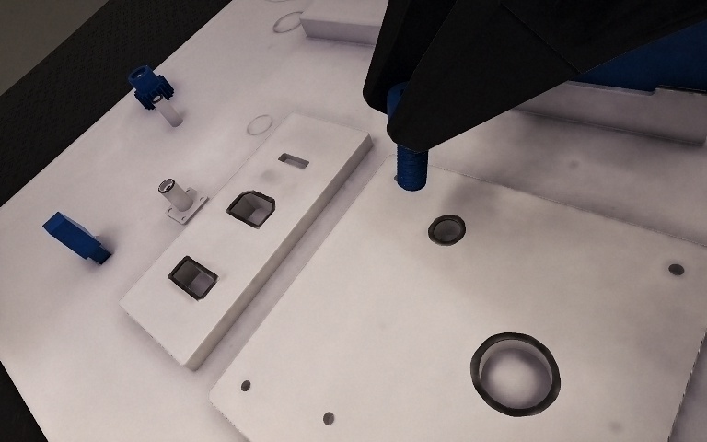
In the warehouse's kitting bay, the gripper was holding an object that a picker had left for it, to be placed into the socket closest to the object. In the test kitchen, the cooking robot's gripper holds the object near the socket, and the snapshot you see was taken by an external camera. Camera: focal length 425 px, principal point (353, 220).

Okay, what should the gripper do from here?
Swing the object's top 14° to the left and 4° nearer to the camera, pivoting on its lower end. Move the object 0.60 cm to the right and 0.18 cm further from the camera. Then slide it straight in.
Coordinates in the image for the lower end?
(411, 181)
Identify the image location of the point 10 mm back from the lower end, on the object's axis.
(412, 154)
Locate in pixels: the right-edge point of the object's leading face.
(426, 180)
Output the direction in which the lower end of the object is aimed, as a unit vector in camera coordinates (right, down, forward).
[0.08, 0.67, 0.74]
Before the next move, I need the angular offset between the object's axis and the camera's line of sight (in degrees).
47
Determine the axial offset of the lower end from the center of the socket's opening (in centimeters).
3.02
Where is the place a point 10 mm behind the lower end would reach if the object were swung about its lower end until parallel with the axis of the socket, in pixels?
(403, 157)
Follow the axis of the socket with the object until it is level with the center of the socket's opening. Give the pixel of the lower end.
(430, 239)
